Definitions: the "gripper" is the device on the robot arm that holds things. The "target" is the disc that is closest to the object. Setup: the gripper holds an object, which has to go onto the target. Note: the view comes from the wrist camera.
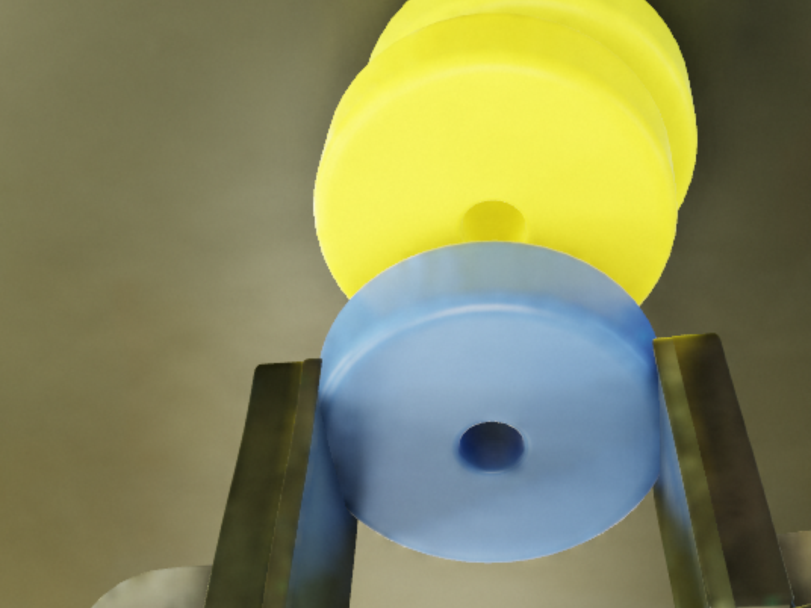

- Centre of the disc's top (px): (493, 230)
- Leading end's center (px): (489, 378)
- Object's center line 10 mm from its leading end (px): (491, 442)
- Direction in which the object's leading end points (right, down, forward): [0.00, -0.67, 0.75]
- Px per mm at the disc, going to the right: 10.1
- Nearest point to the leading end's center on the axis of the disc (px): (492, 247)
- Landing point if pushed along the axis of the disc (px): (490, 360)
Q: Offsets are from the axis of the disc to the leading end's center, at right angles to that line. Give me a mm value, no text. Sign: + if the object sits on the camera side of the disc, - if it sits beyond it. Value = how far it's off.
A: -16.7
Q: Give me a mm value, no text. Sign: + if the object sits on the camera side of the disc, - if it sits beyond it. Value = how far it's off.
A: -16.7
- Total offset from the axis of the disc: 16.7 mm
